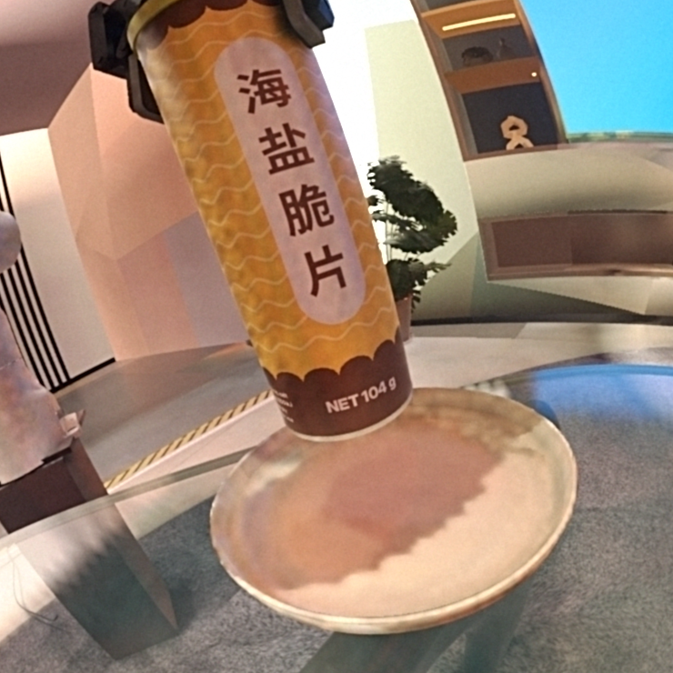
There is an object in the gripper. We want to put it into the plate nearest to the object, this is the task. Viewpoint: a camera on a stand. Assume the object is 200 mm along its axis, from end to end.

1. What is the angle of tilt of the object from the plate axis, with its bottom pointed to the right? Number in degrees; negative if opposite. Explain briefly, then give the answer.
Bottom at x=347, y=399
50 mm back along its center line: x=318, y=307
If it were straight, that would be at x=323, y=303
The difference has a component of 5.1 px to the left
At about 2.18 px/mm, that's 5.1 / 2.18 = 2.3 mm
Its tail end leans asin(2.3 / 50) = 3° that way, so its bottom points to the right
=> 3
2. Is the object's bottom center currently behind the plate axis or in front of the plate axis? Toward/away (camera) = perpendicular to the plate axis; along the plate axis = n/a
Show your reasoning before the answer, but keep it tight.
Bottom at x=347, y=399, plate at x=387, y=463
Gap along the axis ≈ 36.8 mm
Pushed straight in, it lands at x=361, y=460
Its miss has a component of 8.1 px away from the viewer
Scale that way ≈ 0.99 px/mm
Offset = 8.1 / 0.99 = 8.2 mm
=> Behind
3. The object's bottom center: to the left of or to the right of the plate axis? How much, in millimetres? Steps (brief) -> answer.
Bottom at x=347, y=399, plate at x=387, y=463
Gap along the axis ≈ 36.8 mm
Pushed straight in, it lands at x=361, y=460
Its miss has a component of 24.6 px to the left
Scale that way ≈ 1.85 px/mm
Offset = 24.6 / 1.85 = 13.3 mm
=> 13.3 mm left
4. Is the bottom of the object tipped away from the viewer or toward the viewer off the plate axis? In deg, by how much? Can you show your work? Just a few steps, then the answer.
If it were straight, the object would be seen about 68° from end-on
It's seen about 60° from end-on
Its tail end leans 68 - 60 = 8° toward the viewer, so its bottom points away from the viewer
=> 8° away
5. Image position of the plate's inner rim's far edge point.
x=368, y=395
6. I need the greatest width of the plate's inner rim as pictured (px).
360
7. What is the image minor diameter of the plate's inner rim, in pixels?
220
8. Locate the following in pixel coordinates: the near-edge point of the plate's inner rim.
x=421, y=610
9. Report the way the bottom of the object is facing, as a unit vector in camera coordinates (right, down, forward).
[0.31, 0.79, 0.53]
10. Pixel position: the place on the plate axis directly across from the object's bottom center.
x=374, y=400
